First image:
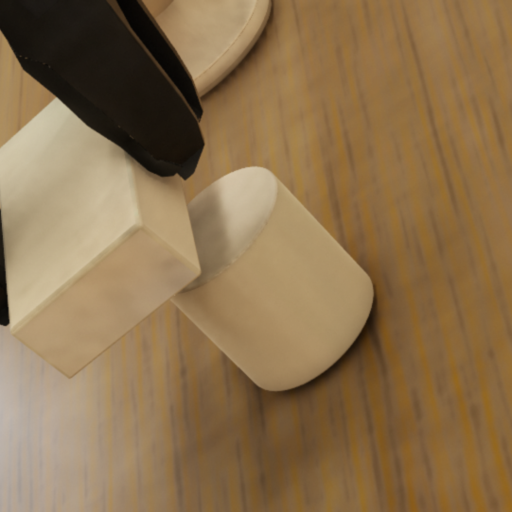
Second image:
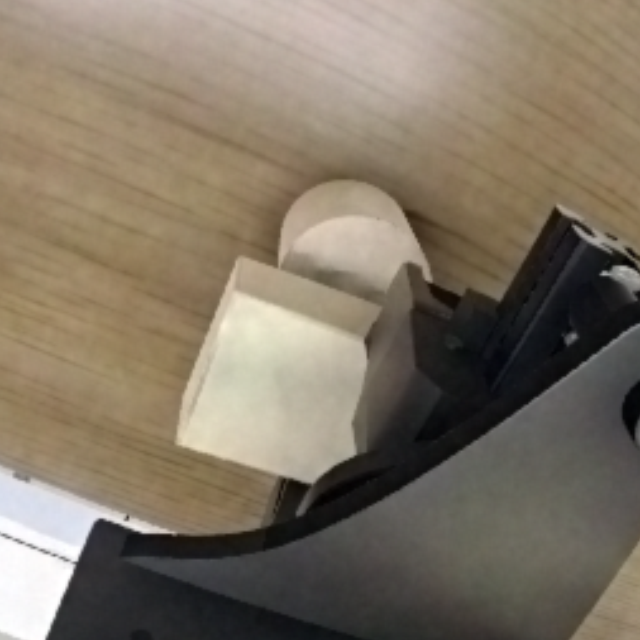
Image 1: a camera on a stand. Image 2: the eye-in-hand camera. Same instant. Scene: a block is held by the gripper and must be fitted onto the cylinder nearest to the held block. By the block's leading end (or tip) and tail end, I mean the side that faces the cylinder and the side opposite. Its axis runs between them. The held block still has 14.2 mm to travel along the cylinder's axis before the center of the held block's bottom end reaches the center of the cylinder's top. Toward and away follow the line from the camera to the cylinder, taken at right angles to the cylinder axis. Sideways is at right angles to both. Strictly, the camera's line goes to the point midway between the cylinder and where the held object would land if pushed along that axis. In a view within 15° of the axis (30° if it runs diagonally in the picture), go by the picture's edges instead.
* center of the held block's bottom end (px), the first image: (119, 231)
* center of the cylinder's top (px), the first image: (212, 228)
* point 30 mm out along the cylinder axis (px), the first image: (104, 118)
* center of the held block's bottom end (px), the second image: (370, 383)
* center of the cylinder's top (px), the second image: (355, 289)
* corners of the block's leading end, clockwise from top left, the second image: (238, 253), (550, 371), (471, 487), (182, 397)
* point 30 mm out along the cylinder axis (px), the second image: (369, 364)
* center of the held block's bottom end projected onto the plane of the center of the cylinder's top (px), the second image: (363, 348)
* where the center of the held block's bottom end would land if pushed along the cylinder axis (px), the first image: (170, 281)

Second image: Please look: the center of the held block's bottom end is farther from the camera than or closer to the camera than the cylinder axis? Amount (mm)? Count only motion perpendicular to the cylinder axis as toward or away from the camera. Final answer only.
farther, 12.5 mm

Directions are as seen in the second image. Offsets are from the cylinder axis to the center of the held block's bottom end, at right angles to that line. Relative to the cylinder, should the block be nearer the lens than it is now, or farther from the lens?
Nearer

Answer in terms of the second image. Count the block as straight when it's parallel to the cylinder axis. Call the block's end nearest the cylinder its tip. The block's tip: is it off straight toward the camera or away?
Toward, by 4°.

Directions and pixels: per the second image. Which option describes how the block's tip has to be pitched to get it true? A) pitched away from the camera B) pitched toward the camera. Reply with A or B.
A
